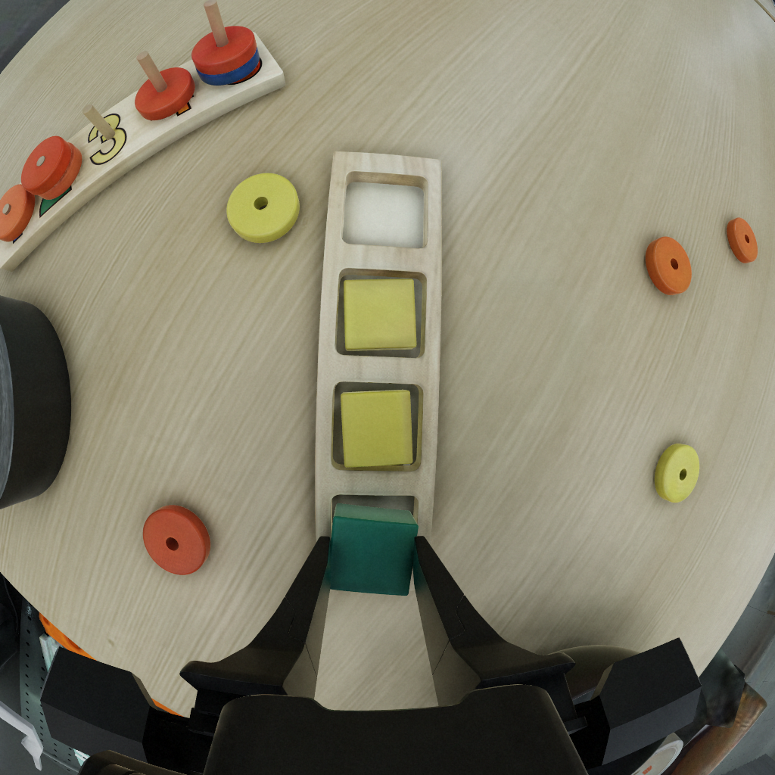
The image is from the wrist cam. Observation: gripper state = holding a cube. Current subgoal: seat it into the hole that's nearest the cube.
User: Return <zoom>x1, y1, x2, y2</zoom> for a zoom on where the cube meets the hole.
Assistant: <zoom>310, 480, 470, 640</zoom>
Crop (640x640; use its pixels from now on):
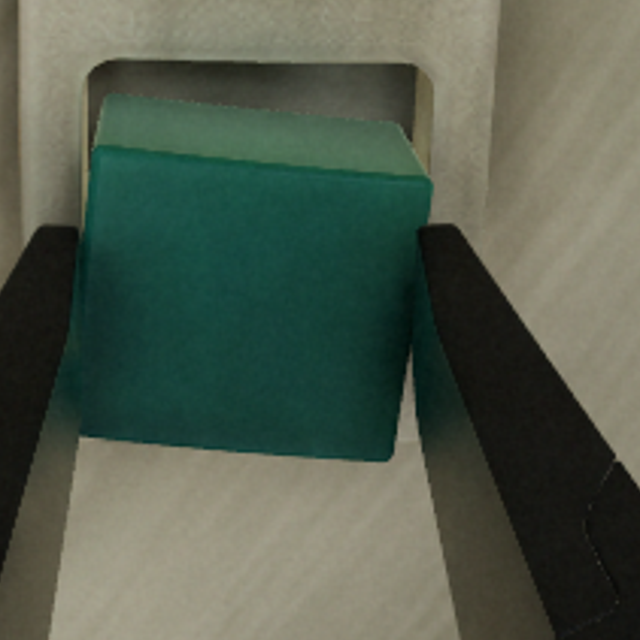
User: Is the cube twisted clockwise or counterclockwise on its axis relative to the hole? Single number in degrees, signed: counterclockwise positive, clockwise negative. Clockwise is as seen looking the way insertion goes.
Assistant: -5
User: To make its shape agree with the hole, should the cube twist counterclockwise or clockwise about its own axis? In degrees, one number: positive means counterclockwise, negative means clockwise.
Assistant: +5
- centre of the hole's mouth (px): (254, 220)
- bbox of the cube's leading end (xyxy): [77, 89, 401, 375]
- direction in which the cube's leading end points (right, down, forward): [-0.08, 0.07, 0.99]
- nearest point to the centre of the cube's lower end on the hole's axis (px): (256, 230)
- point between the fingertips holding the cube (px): (233, 256)
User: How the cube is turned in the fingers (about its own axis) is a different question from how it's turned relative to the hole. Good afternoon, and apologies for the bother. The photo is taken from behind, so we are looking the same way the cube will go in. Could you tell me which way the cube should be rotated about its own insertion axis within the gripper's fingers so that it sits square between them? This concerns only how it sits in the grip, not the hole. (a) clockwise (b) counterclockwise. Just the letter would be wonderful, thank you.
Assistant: b
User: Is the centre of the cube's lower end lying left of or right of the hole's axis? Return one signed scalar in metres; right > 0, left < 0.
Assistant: -0.0022
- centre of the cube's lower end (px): (237, 239)
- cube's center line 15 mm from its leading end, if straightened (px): (244, 294)
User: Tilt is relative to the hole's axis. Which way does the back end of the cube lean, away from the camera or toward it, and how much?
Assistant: Toward the camera, 5 degrees.
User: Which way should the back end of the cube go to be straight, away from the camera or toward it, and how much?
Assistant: Away from the camera, 5 degrees.
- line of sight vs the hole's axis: 23 degrees
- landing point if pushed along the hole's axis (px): (236, 229)
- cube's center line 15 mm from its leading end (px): (242, 282)
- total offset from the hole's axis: 0.0024 m
